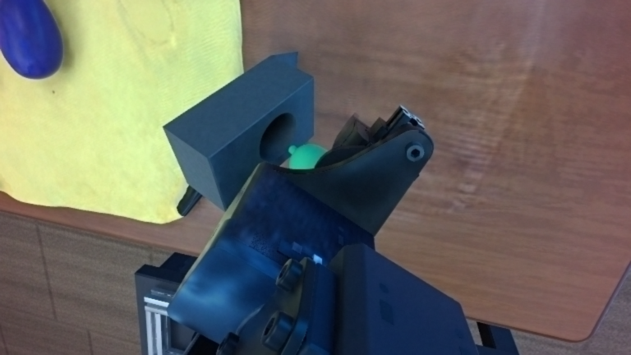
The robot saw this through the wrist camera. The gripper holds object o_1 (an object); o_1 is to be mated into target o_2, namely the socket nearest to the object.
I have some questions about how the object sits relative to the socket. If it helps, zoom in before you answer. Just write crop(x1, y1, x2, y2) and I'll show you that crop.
crop(230, 70, 350, 190)
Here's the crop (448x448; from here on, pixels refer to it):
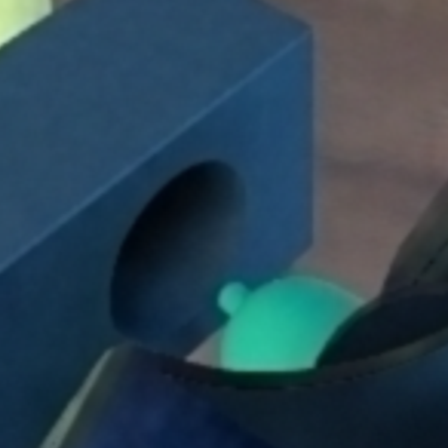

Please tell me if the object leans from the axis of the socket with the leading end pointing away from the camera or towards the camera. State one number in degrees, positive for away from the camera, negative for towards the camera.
9

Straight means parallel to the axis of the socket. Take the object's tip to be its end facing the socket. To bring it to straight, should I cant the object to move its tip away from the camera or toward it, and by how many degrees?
Tip toward the camera, 9°

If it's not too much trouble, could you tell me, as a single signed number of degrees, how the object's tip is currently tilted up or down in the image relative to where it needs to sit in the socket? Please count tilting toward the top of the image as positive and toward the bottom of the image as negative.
+8°

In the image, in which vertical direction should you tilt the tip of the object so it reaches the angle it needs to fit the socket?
Down

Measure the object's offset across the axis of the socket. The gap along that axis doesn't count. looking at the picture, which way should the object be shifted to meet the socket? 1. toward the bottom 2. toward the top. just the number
2

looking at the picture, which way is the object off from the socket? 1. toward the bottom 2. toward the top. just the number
1

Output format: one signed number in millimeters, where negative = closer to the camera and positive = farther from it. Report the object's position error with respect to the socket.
11

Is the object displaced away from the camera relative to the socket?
Yes

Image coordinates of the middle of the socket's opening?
[180, 254]

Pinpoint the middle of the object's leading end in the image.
[228, 292]

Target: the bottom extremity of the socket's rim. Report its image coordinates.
[128, 341]

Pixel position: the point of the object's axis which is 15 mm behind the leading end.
[294, 351]

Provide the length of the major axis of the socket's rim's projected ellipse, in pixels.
203 px

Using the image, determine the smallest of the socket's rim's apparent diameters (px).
105 px

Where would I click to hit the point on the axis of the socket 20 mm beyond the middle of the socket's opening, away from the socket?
[296, 323]

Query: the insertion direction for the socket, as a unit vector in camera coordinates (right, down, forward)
[-0.78, -0.49, 0.38]

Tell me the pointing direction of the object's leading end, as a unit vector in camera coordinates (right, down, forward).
[-0.64, -0.57, 0.51]

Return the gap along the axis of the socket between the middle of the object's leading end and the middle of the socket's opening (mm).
3 mm

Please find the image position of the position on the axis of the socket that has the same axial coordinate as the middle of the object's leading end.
[198, 264]

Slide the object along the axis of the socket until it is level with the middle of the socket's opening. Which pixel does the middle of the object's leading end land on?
[211, 282]
